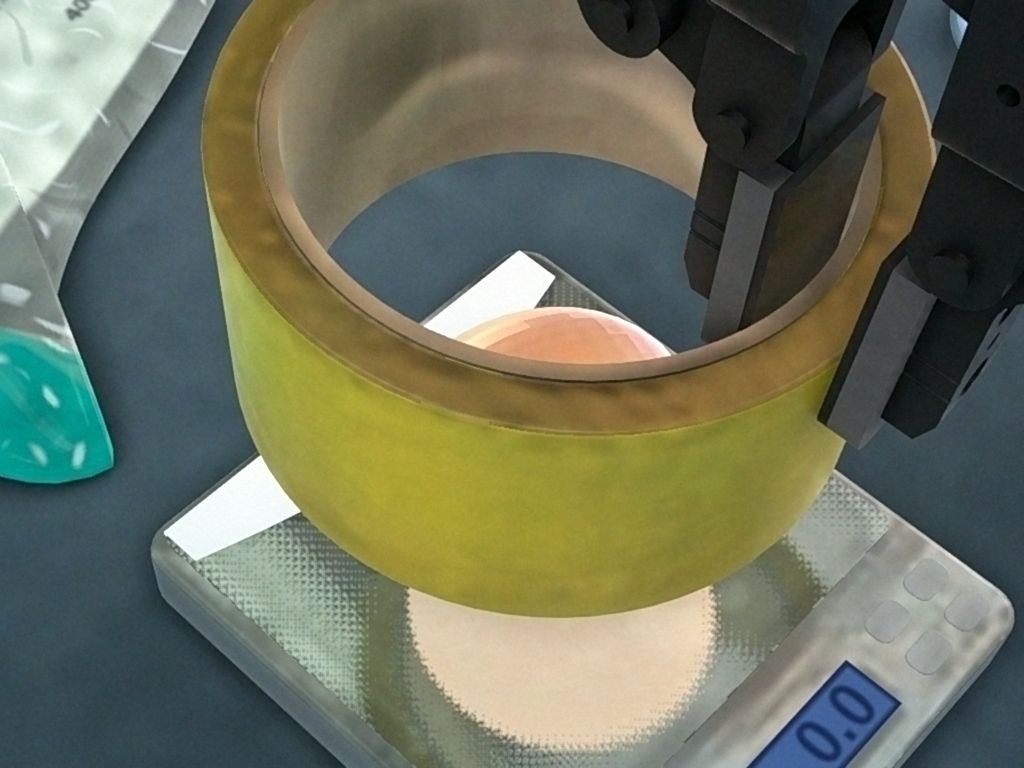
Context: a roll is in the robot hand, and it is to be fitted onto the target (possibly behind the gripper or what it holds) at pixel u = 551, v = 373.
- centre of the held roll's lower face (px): (546, 338)
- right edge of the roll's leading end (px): (855, 376)
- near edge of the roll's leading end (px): (510, 617)
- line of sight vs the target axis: 35.1°
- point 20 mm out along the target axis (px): (561, 298)
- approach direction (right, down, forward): [-0.05, 0.56, 0.82]
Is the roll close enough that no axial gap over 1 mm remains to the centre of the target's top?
yes
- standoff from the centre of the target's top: 1.0 mm
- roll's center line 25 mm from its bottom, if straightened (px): (558, 241)
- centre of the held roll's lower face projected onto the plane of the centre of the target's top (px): (546, 341)
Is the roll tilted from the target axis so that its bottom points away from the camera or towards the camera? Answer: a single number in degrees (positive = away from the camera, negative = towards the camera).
0.9
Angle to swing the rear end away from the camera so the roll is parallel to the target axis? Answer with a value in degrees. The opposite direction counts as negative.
0.9
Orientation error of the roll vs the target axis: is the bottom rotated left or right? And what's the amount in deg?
0.0°
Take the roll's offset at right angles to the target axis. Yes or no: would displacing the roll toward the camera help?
Yes
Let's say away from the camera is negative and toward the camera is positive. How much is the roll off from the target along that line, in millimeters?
-6.2 mm
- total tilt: 0.9°
